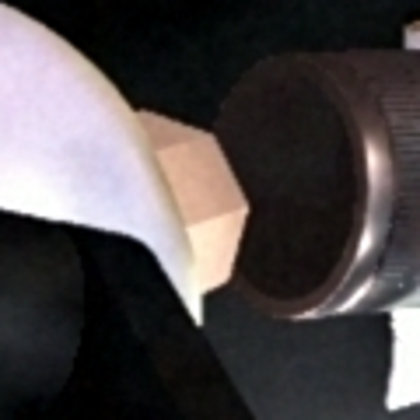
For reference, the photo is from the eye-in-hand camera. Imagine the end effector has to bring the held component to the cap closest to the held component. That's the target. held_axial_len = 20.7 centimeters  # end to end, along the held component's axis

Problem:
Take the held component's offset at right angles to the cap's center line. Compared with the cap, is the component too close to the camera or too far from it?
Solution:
Too far
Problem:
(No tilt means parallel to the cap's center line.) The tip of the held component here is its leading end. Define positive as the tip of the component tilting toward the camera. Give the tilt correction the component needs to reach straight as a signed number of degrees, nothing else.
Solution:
26
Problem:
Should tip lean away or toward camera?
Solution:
toward
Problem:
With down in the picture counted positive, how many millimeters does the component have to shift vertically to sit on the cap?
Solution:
-2.1 mm
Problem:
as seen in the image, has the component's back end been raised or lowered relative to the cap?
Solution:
it's been lowered.
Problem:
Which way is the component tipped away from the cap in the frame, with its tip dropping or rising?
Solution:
rising
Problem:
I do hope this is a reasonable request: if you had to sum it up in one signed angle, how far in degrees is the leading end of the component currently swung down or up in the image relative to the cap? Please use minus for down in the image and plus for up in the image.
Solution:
+8°
